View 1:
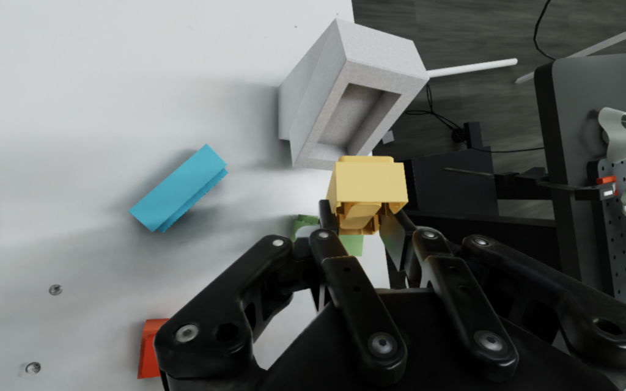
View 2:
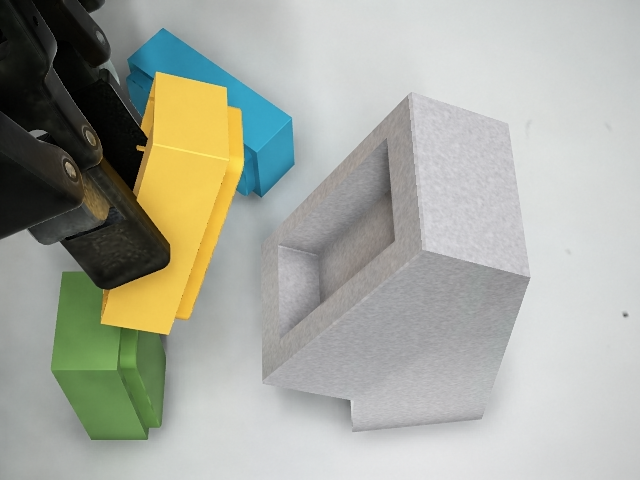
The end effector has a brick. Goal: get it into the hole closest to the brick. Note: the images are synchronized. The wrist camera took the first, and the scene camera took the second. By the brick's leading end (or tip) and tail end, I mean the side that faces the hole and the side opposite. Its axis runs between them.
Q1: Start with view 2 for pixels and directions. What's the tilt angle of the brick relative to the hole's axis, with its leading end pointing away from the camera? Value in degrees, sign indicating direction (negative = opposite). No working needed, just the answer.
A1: -10
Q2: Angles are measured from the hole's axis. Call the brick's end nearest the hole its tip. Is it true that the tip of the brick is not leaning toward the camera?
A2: No
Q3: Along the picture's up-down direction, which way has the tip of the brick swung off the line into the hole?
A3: Upward
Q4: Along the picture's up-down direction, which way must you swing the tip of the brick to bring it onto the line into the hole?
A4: Downward
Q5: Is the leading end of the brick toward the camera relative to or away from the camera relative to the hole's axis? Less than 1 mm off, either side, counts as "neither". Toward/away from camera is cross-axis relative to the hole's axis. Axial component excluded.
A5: away
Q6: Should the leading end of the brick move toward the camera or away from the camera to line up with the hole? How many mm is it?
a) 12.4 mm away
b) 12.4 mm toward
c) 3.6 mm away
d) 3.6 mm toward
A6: d
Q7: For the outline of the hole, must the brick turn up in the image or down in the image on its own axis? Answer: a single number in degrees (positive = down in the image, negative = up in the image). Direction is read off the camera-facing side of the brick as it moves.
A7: 17
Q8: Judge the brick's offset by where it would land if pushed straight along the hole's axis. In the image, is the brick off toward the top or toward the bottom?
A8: Bottom
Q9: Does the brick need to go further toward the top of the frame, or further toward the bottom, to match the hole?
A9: Further toward the top
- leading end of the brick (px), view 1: (355, 180)
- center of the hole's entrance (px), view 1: (349, 129)
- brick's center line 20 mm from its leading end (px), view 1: (358, 214)
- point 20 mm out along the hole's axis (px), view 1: (355, 156)
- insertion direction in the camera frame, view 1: [-0.12, -0.87, 0.48]
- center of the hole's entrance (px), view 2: (330, 243)
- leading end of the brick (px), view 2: (213, 217)
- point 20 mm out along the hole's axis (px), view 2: (267, 227)
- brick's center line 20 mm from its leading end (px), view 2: (141, 203)
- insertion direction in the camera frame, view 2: [0.87, 0.22, 0.43]
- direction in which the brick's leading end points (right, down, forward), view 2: [0.95, 0.18, 0.27]
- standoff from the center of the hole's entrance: 34.6 mm
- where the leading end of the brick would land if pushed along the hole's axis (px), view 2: (324, 245)
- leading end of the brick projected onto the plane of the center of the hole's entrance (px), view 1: (345, 133)
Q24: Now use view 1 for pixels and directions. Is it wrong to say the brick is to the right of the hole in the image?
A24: Yes
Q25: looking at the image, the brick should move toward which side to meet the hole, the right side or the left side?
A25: the right side
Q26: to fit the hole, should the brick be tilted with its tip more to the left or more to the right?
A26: left
